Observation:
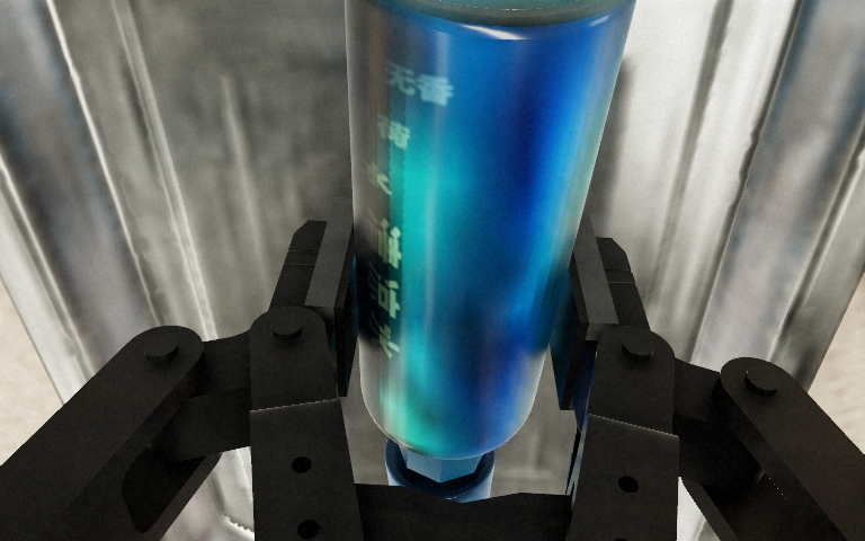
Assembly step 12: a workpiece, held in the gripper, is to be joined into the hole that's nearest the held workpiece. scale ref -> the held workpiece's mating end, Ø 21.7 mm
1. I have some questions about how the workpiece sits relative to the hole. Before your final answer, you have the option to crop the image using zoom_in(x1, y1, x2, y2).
zoom_in(260, 121, 680, 541)
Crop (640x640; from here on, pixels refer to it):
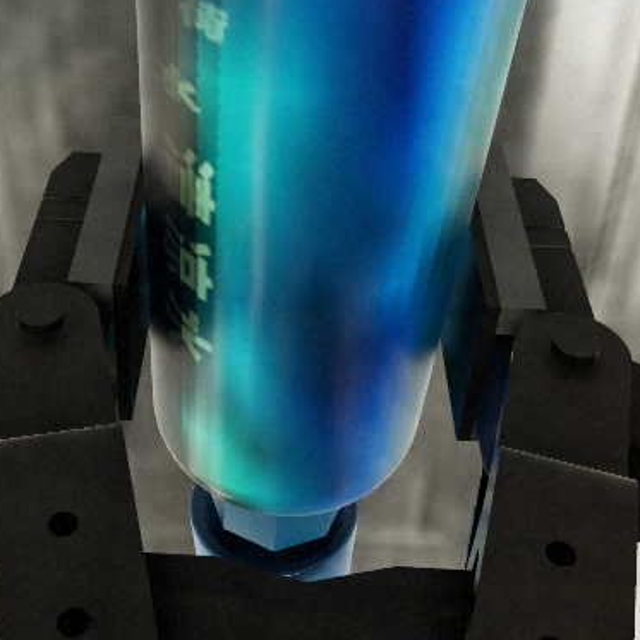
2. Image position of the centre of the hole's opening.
[274, 502]
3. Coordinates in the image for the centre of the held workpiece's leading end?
[277, 487]
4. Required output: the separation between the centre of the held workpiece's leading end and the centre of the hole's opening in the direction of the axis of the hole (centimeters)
0.63 cm
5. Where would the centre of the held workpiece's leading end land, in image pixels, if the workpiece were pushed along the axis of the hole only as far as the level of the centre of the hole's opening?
[277, 510]
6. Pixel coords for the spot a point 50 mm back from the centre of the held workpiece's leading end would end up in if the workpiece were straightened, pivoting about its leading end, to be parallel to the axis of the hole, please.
[276, 258]
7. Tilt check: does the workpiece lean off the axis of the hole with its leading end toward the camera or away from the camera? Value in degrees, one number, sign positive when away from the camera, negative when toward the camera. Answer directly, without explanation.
+7
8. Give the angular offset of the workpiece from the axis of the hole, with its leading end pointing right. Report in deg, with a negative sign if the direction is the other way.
-3
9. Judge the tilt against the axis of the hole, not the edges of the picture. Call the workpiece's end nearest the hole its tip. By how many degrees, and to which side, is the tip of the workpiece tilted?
3° to the left
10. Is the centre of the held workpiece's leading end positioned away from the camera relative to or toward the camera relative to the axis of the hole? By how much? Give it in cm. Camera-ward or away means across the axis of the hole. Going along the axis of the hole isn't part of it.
toward, 0.17 cm
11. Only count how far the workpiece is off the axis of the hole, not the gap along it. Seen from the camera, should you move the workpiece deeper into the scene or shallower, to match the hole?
Deeper
